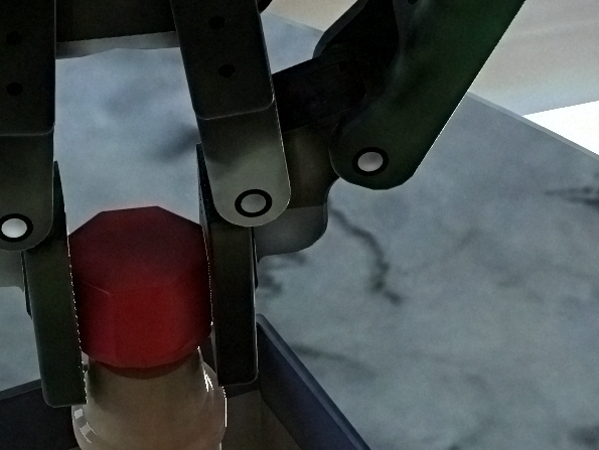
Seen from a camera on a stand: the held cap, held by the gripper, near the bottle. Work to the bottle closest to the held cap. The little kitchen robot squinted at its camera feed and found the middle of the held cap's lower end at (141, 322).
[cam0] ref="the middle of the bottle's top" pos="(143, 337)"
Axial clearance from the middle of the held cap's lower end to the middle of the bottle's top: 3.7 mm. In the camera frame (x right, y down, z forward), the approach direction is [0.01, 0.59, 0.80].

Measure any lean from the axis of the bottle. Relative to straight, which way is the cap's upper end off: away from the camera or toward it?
Its upper end is off away from the camera.

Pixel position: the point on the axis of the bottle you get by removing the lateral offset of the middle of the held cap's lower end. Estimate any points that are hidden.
(142, 322)

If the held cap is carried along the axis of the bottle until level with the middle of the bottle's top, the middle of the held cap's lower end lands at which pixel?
(142, 336)

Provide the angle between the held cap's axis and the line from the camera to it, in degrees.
53

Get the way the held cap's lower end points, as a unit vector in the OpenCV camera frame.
[0.04, 0.76, 0.65]

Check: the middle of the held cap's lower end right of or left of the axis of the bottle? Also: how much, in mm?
0.1 mm left

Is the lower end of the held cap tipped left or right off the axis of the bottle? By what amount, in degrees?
1° right

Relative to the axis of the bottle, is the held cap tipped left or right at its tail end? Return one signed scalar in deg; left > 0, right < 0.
1

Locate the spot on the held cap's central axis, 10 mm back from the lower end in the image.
(136, 273)
